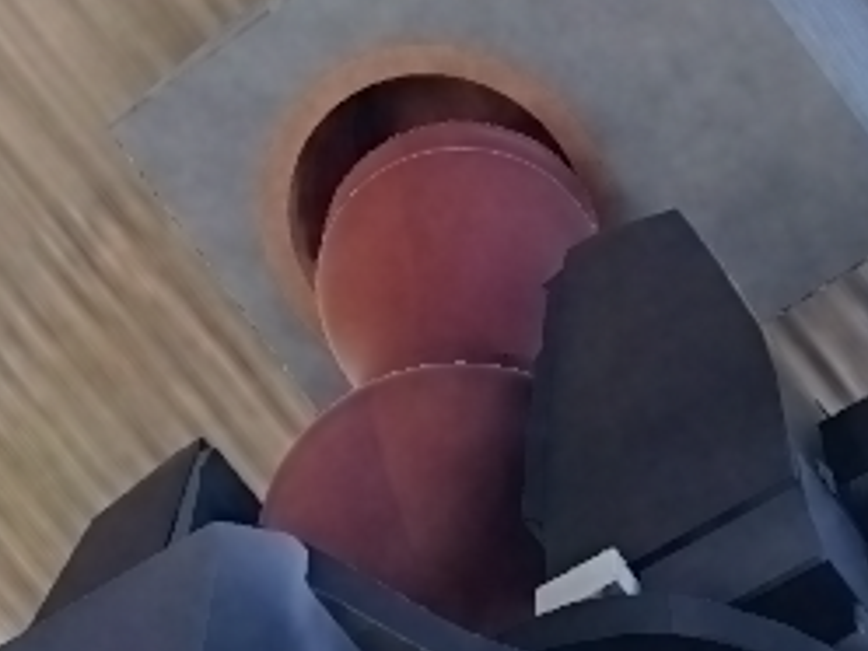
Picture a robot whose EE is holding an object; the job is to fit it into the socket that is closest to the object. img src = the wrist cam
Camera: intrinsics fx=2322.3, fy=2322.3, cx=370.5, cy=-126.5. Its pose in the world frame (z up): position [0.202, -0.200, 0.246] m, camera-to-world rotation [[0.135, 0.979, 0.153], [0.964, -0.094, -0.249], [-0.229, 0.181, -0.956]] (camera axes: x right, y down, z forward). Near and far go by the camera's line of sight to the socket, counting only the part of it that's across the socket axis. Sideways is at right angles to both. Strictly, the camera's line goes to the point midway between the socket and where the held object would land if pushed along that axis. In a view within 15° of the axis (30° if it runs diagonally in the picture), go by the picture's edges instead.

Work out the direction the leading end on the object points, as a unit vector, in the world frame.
[-0.18, -0.18, -0.97]
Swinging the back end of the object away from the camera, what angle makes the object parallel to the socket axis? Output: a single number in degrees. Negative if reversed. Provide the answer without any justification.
-2.1
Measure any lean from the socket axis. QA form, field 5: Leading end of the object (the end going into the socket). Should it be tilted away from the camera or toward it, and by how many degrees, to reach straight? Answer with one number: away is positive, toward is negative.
2.1°
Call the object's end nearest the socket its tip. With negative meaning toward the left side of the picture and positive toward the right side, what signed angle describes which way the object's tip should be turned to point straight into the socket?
+14.2°
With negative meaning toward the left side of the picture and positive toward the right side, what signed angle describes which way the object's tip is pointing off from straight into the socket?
-14.2°
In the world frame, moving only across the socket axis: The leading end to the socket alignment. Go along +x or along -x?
-x
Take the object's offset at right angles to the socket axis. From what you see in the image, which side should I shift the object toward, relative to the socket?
The left
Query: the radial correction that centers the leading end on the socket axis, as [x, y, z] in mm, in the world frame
[-0.6, -3.3, 0.0]
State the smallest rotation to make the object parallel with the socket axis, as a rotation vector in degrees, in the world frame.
[10, -10, 0]
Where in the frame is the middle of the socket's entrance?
[435, 221]
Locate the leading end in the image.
[461, 242]
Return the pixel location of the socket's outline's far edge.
[363, 341]
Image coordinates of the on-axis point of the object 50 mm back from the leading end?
[466, 586]
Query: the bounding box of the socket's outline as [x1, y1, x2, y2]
[288, 74, 586, 365]
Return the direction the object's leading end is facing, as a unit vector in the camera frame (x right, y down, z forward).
[0.03, -0.33, 0.94]
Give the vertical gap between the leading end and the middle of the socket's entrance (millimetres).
4.4 mm
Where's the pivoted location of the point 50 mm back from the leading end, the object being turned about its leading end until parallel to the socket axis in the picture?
[323, 481]
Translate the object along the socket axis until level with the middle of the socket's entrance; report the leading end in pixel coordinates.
[470, 226]
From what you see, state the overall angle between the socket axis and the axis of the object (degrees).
14.4 deg
